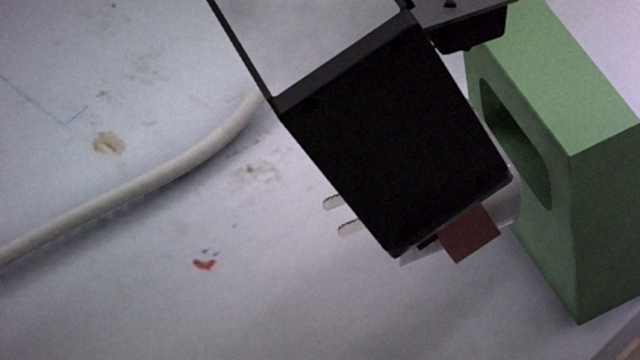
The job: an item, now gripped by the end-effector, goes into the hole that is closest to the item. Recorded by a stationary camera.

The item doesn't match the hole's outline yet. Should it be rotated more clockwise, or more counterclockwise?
It should be rotated more counterclockwise.

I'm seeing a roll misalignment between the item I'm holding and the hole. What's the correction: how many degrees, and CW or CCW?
2° CCW

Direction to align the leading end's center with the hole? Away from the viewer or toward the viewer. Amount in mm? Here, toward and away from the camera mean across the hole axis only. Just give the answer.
1 mm toward

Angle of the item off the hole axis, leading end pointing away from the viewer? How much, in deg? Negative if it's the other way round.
4

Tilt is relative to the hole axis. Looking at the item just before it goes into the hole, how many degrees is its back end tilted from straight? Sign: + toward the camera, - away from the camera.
+4°

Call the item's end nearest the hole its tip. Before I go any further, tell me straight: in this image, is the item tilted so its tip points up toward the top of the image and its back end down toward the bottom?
No
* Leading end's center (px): (492, 155)
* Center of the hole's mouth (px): (515, 144)
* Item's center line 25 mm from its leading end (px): (430, 180)
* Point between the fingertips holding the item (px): (437, 187)
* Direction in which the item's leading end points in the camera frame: [0.91, -0.36, 0.22]
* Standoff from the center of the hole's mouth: 9 mm
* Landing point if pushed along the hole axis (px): (515, 145)
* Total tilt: 6°
